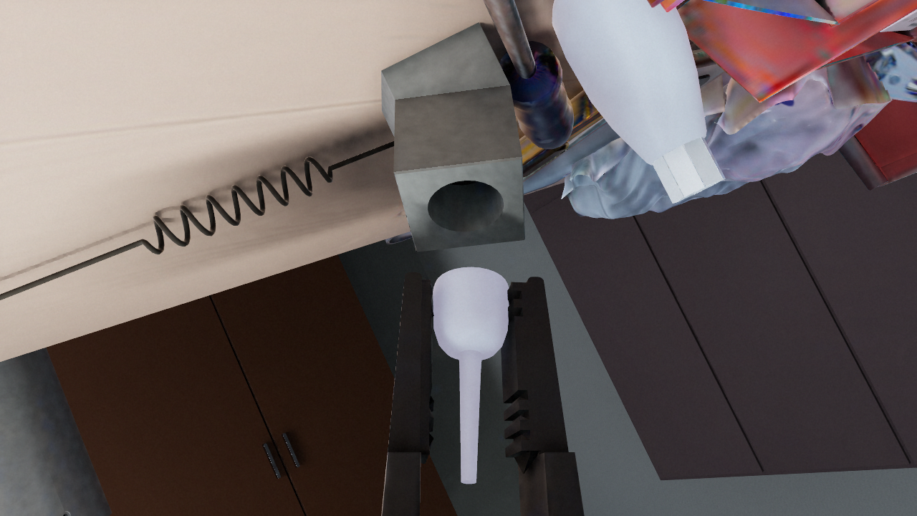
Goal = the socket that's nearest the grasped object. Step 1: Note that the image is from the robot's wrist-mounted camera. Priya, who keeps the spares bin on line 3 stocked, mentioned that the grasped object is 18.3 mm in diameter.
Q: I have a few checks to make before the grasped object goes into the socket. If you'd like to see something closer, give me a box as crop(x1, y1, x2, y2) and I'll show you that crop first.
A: crop(220, 46, 690, 516)
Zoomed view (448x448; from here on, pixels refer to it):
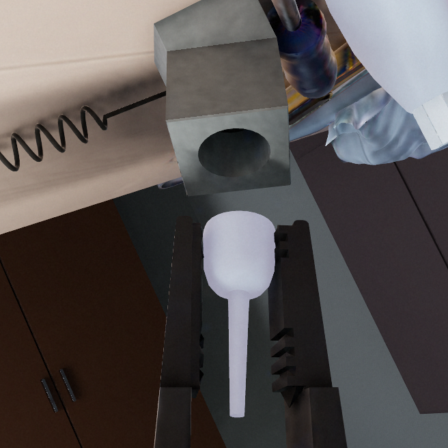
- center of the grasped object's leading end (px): (239,230)
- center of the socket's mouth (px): (234,154)
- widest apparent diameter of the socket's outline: 73 px
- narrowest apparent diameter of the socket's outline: 48 px
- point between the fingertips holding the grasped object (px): (238,232)
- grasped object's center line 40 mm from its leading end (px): (237,391)
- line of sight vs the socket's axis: 48 degrees
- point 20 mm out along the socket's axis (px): (239,216)
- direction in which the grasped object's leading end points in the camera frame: [0.02, -0.82, 0.57]
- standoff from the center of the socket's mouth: 1.84 cm
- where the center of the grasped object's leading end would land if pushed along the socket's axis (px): (235,174)
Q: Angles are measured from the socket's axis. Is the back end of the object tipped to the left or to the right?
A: left
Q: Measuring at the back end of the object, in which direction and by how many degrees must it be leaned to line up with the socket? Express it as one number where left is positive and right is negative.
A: -4°
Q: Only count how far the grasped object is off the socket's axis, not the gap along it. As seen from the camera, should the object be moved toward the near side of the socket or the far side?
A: near
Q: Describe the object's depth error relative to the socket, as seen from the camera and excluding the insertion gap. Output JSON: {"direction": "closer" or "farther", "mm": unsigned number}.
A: {"direction": "farther", "mm": 8.2}
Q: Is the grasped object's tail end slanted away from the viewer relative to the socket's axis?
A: yes
